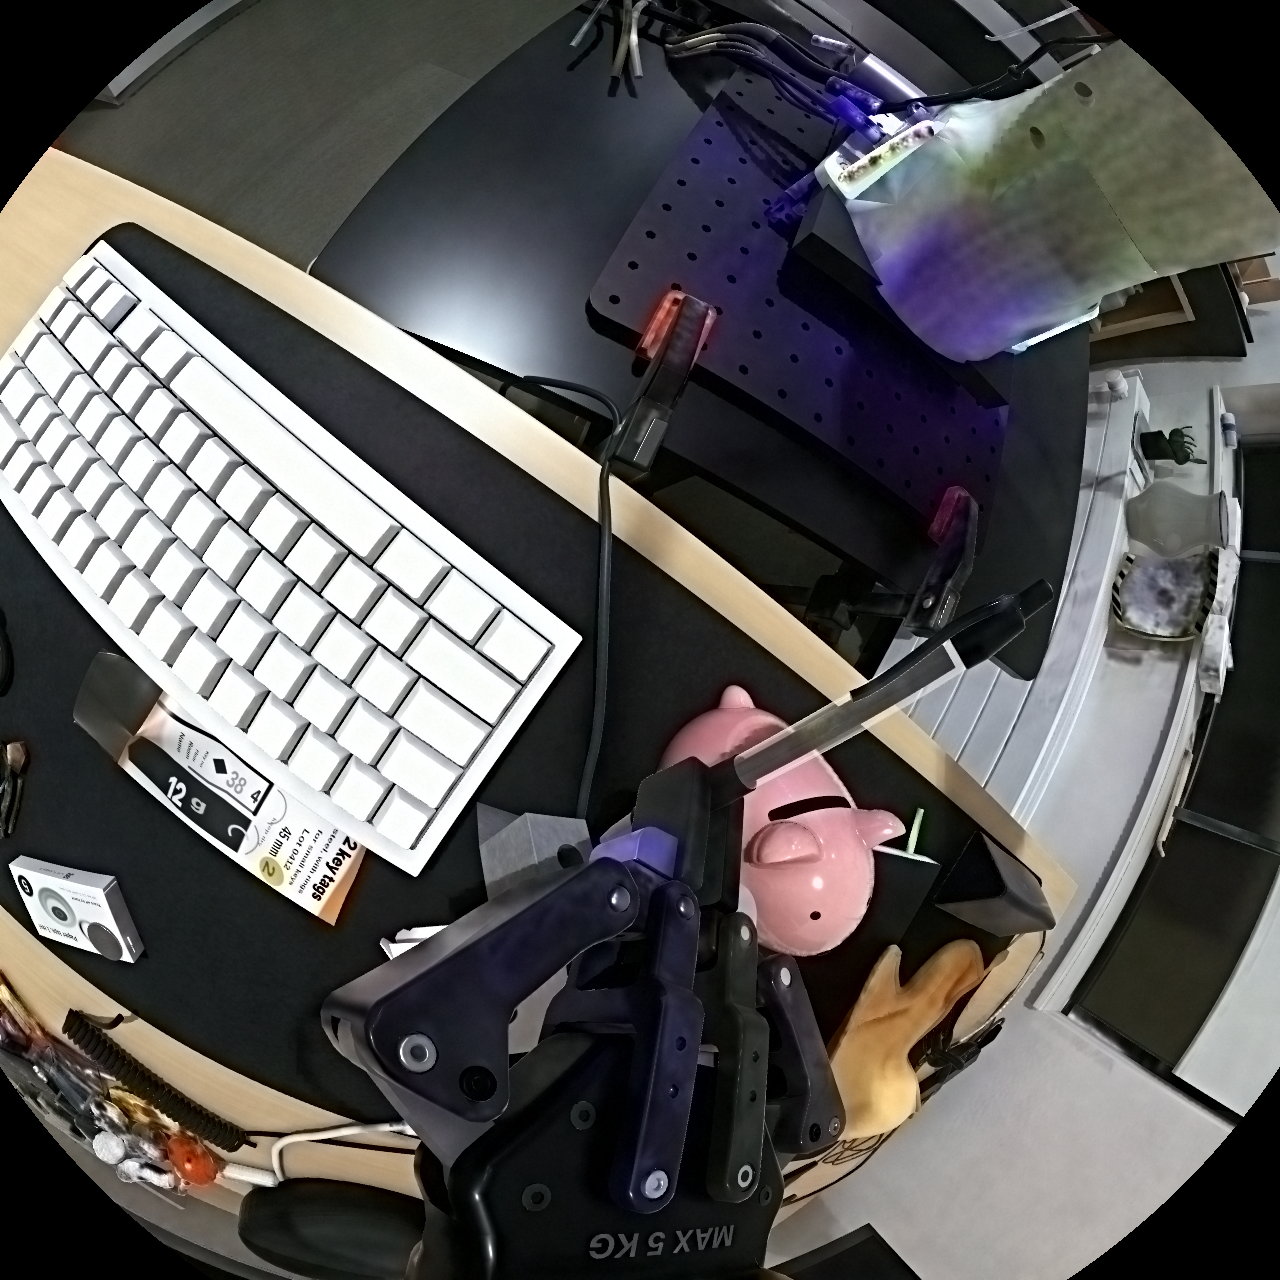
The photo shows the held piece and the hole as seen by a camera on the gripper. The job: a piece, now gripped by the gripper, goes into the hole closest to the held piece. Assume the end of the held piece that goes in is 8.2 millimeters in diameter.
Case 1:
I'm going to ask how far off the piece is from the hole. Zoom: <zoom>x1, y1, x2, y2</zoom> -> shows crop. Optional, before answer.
<zoom>530, 790, 650, 910</zoom>
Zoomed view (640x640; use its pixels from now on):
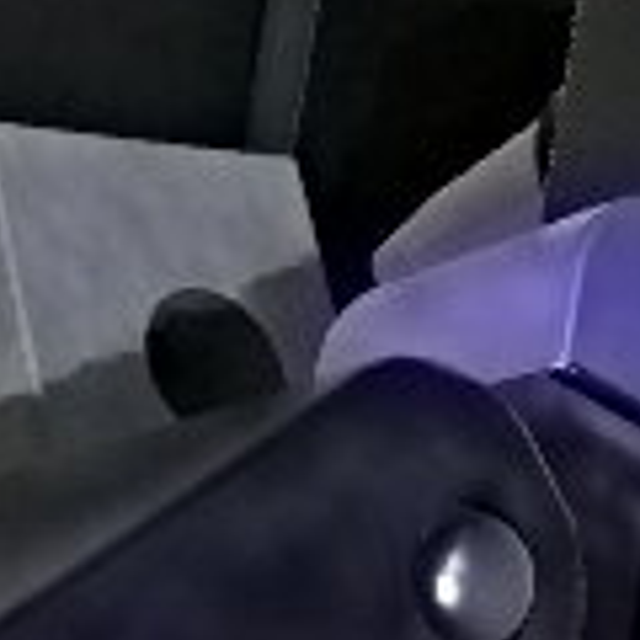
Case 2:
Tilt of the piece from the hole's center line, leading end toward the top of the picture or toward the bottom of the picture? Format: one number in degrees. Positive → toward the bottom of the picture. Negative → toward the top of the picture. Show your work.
Leading end at x=394, y=273
10 mm back along its center line: x=511, y=220
If it were straight, that would be at x=506, y=205
The difference has a component of 15.7 px toward the bottom of the picture
At about 17.27 px/mm, that's 15.7 / 17.27 = 0.9 mm
Its rear end leans asin(0.9 / 10) = 5° that way, so its leading end points toward the top of the picture
=> -5
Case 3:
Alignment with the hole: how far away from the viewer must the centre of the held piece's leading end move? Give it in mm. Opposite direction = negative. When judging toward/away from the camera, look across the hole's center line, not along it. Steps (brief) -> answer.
Leading end at x=394, y=273, hole at x=216, y=367
Gap along the axis ≈ 14.6 mm
Pushed straight in, it lands at x=243, y=362
Its miss has a component of 25.6 px away from the viewer
Scale that way ≈ 11.18 px/mm
Offset = 25.6 / 11.18 = 2.3 mm
=> -2.3
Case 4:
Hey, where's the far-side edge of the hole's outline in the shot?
x=269, y=337
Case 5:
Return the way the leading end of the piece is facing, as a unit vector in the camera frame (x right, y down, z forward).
[-0.71, 0.53, 0.47]
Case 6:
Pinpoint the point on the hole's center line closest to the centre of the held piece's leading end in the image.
x=367, y=278
